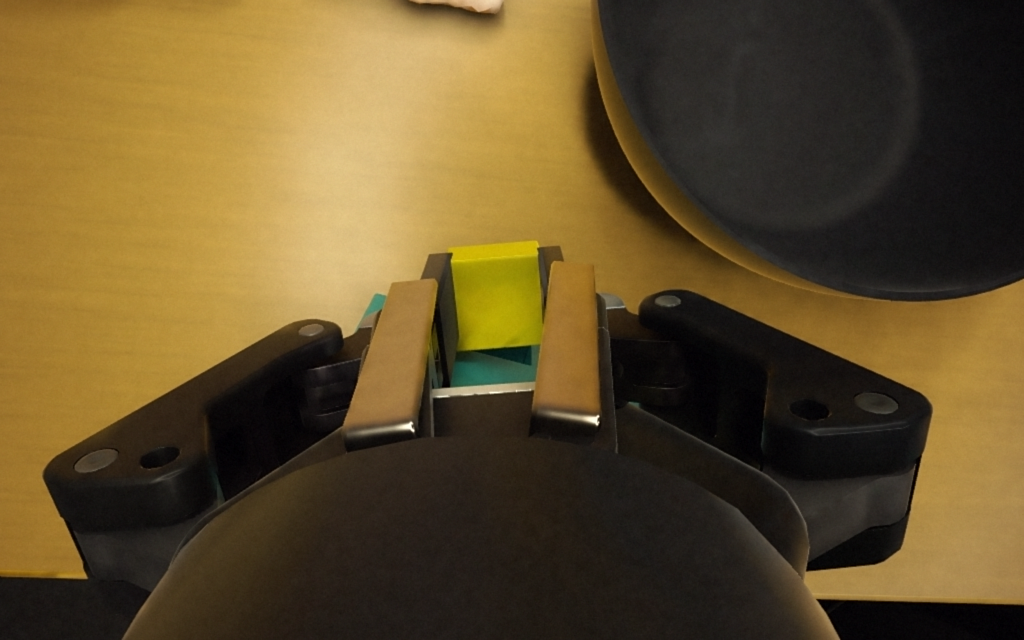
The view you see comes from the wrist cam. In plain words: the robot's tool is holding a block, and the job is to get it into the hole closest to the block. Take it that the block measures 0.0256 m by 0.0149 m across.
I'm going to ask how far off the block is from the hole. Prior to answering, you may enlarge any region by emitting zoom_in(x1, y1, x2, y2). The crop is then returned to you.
zoom_in(350, 200, 590, 440)
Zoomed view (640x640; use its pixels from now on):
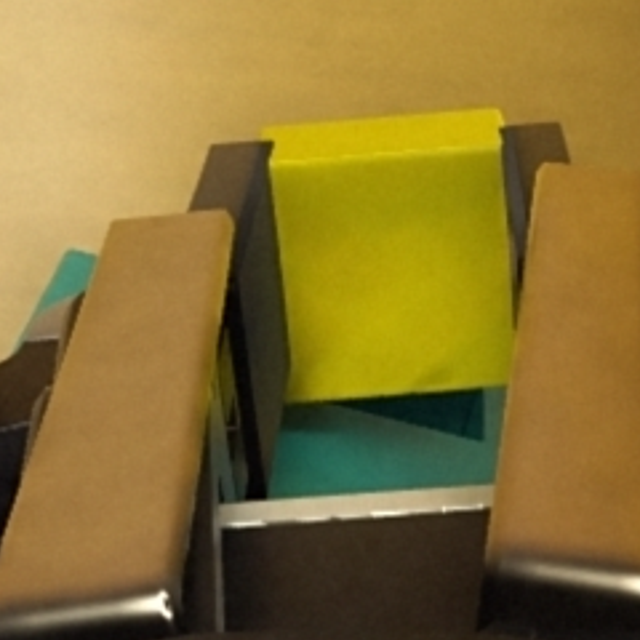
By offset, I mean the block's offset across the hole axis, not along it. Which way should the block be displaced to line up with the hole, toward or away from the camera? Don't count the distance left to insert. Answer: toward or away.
away
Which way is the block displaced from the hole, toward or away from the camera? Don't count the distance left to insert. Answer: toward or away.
toward
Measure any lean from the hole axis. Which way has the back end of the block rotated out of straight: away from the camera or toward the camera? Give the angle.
Away from the camera, 2.4°
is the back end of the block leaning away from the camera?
yes
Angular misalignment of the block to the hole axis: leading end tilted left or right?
Right
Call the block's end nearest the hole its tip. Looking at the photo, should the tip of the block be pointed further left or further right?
It should be pointed further left.
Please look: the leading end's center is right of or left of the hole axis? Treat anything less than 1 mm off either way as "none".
Right
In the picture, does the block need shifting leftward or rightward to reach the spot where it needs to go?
It needs shifting leftward.
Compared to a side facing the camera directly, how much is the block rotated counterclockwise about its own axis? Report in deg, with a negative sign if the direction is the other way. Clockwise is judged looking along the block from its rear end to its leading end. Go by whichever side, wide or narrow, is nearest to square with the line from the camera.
-1.7
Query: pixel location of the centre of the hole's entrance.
[365, 375]
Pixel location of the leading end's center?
[401, 369]
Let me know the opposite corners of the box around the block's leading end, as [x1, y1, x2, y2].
[278, 334, 524, 406]
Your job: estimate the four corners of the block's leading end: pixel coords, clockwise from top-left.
[286, 353], [515, 334], [524, 386], [278, 406]
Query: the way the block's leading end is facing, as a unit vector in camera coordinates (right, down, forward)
[0.08, 0.93, 0.35]
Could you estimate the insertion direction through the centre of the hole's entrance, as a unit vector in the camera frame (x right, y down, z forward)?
[-0.27, 0.87, 0.41]
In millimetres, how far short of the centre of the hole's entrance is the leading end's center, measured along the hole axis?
7.4 mm
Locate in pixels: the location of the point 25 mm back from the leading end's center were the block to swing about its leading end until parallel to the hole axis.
[465, 157]
